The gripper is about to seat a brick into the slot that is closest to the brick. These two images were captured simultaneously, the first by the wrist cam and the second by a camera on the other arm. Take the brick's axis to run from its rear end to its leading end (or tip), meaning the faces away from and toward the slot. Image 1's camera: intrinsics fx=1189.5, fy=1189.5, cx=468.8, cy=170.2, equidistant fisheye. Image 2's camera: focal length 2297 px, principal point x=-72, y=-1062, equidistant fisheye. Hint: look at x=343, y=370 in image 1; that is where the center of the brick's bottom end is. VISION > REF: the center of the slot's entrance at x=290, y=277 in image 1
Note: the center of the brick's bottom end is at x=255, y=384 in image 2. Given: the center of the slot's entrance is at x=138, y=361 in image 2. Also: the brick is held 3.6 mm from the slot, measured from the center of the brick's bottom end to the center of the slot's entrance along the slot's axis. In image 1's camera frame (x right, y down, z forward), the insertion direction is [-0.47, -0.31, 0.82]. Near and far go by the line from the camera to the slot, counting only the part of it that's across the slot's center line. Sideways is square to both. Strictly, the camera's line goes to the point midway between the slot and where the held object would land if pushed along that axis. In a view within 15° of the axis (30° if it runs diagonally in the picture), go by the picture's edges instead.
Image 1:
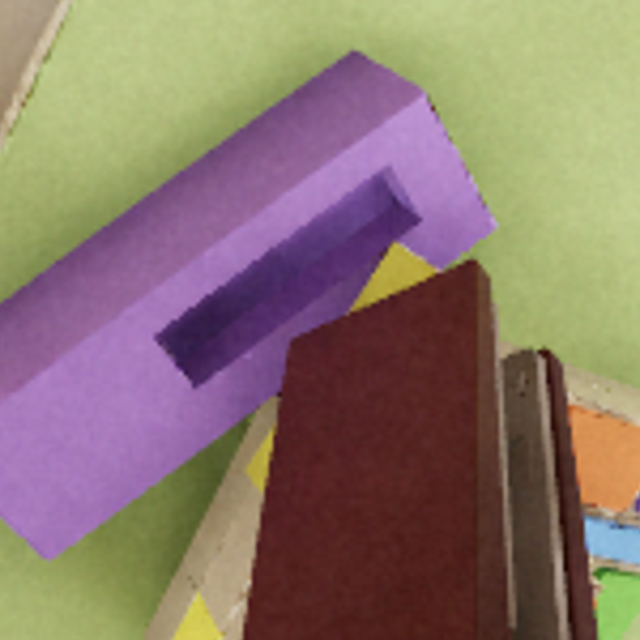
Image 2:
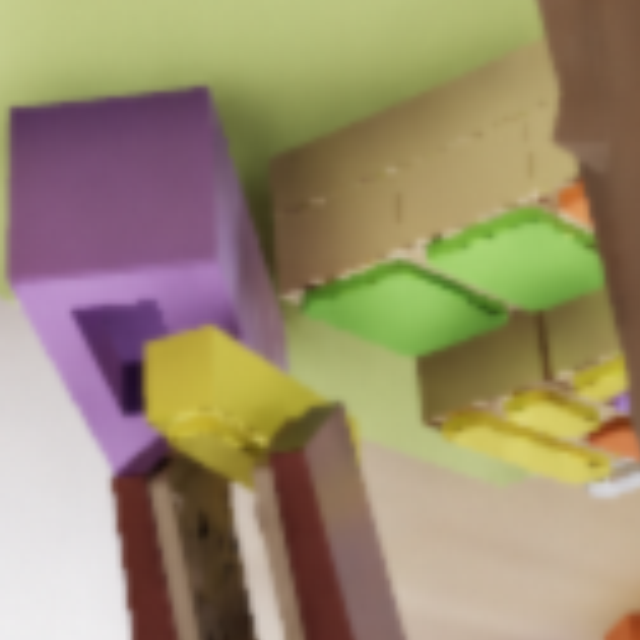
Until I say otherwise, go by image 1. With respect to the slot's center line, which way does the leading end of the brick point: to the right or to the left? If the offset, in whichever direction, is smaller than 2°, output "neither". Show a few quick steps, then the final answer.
Leading end at x=343, y=370
10 mm back along its center line: x=382, y=409
If it were straight, that would be at x=379, y=412
The difference has a component of 4.7 px to the right
At about 9.14 px/mm, that's 4.7 / 9.14 = 0.5 mm
Its rear end leans asin(0.5 / 10) = 3° that way, so its leading end points to the left
Answer: Left
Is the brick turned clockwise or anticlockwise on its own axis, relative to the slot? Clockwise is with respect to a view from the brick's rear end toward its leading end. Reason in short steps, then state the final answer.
Across its leading end, its midline runs from x=270, y=481 to x=418, y=256
Matched to the slot, that would run from x=236, y=456 to x=448, y=286
So it's rolled about 22° anticlockwise
Answer: Anticlockwise
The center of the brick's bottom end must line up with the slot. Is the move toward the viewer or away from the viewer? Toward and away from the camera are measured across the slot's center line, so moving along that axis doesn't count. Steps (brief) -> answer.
Image 1: leading end at x=343, y=370, slot at x=290, y=277
Image 2: leading end at x=255, y=384, slot at x=138, y=361
Let g be the gap along the axis, d the offset away from image 1's camera, and s the offset to the right in image 1
s ≈ -2.5 mm
In image 1 it looks 12.1 mm out along the axis: 0.52 g + 0.85 d + 0.02 s = 12.1
In image 2 it looks 3.1 mm out along the axis: 0.92 g - 0.09 d - 0.37 s = 3.1
Solving: g = 3.6 mm, d = 12.1 mm
Answer: Toward
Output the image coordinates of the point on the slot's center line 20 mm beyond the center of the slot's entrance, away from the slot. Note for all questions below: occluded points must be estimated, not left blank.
x=361, y=356
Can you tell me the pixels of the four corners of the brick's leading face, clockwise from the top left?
x=394, y=241, x=441, y=270, x=295, y=492, x=244, y=470
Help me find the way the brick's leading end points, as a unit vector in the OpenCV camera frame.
[-0.51, -0.28, 0.81]
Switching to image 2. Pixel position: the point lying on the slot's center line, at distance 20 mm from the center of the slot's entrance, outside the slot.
x=141, y=529
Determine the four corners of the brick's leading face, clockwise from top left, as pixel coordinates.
x=144, y=343, x=211, y=324, x=357, y=419, x=295, y=436
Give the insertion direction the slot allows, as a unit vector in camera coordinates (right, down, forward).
[0.03, -0.53, 0.85]
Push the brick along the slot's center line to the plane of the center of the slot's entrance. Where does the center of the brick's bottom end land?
x=253, y=354
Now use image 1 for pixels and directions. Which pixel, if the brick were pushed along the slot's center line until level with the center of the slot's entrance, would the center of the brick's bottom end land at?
x=331, y=357
